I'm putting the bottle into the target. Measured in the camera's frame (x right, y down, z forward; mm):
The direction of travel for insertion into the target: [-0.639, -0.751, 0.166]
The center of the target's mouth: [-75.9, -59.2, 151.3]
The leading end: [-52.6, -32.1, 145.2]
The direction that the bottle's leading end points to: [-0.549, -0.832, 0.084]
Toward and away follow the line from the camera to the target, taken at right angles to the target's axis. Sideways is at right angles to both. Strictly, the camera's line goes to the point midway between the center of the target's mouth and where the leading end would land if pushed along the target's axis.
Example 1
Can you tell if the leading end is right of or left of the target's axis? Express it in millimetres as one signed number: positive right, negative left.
0.2
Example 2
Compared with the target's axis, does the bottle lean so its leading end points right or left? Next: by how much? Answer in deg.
Right, 6°
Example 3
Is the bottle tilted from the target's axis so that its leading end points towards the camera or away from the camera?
Towards
